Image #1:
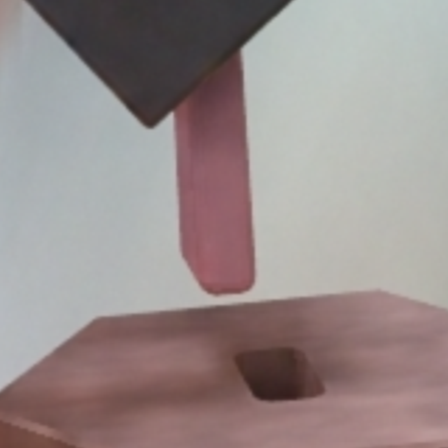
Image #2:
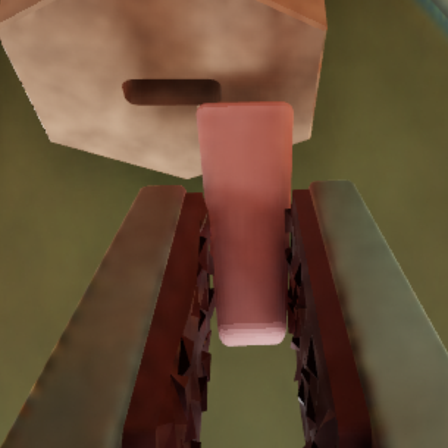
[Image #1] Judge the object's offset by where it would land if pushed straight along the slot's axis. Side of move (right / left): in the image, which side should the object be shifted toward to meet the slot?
Right

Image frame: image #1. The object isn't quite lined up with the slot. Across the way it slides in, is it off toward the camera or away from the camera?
away

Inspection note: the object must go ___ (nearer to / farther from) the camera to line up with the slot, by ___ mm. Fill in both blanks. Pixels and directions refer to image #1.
Nearer to, 10.3 mm

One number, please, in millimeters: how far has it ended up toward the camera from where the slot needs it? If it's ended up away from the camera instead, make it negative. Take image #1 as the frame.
-10.3 mm
